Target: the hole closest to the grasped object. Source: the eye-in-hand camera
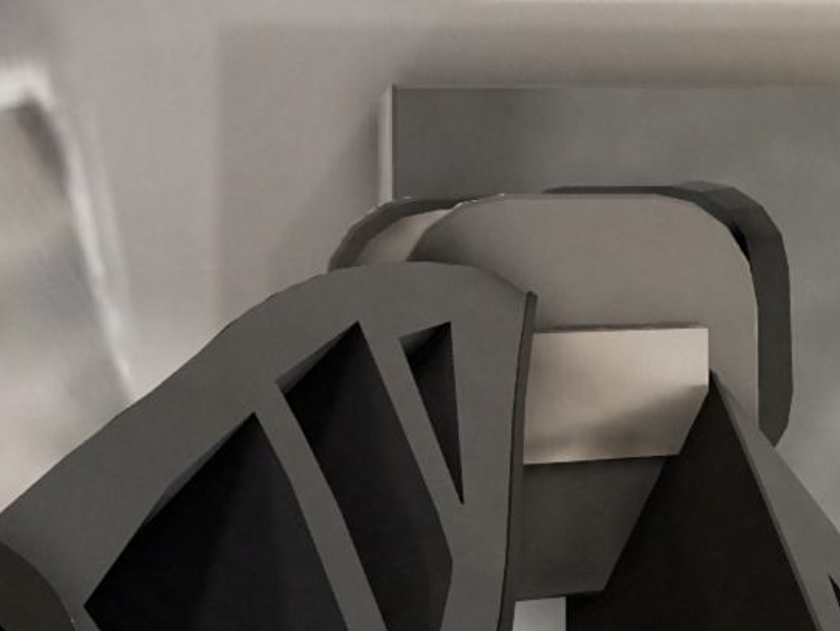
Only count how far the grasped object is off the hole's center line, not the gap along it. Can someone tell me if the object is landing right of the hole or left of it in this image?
It's landing left of it.
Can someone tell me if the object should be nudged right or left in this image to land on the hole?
It should be nudged right.
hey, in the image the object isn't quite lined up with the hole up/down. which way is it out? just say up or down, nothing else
down
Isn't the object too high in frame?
No
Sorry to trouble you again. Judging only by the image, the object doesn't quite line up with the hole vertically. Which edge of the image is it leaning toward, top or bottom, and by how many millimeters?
Bottom, 0.7 mm
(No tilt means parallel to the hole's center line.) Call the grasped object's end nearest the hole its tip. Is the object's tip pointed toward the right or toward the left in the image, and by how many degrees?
Toward the left, 11°
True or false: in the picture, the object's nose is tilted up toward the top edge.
True
